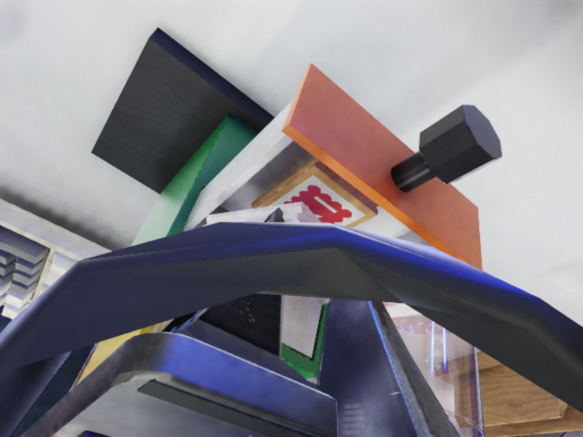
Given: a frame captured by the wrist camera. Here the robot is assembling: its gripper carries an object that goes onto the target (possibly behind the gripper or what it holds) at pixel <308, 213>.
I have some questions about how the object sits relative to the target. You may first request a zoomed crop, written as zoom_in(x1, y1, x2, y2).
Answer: zoom_in(80, 40, 410, 370)
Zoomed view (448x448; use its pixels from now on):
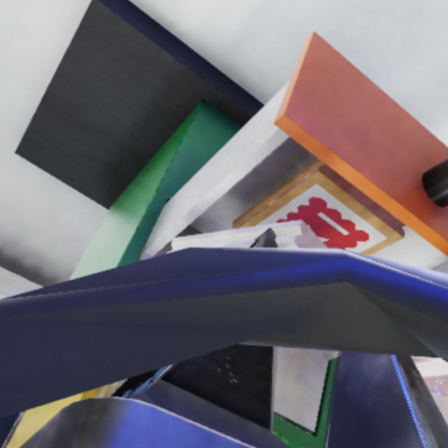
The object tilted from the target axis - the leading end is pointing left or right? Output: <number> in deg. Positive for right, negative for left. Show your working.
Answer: Leading end at (270, 265)
10 mm back along its center line: (257, 300)
If it were straight, that would be at (260, 298)
The difference has a component of 2.5 px left
At about 4.19 px/mm, that's 2.5 / 4.19 = 0.6 mm
Its back end leans asin(0.6 / 10) = 3° that way, so its leading end points right
Final answer: 3
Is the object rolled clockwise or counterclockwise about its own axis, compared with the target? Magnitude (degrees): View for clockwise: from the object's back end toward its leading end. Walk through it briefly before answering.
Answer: Across its leading end, its midline runs from (231, 228) to (304, 297)
Matched to the target, that would run from (219, 232) to (316, 295)
So it's rolled about 17° clockwise
Final answer: Clockwise, 17°
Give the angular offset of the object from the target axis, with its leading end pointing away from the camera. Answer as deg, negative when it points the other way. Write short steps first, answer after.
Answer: If it were straight, the object would be seen about 55° from end-on
It's seen about 64° from end-on
Its back end leans 64 - 55 = 9° away from the camera, so its leading end points toward the camera
Final answer: -9
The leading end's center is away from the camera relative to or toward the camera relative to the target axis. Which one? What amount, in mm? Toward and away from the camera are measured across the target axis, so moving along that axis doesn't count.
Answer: Toward, 8.8 mm
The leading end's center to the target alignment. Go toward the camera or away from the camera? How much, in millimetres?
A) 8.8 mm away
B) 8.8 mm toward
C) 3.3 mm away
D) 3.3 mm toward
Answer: A
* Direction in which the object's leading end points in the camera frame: [0.30, -0.82, 0.48]
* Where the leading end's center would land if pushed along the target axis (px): (287, 208)
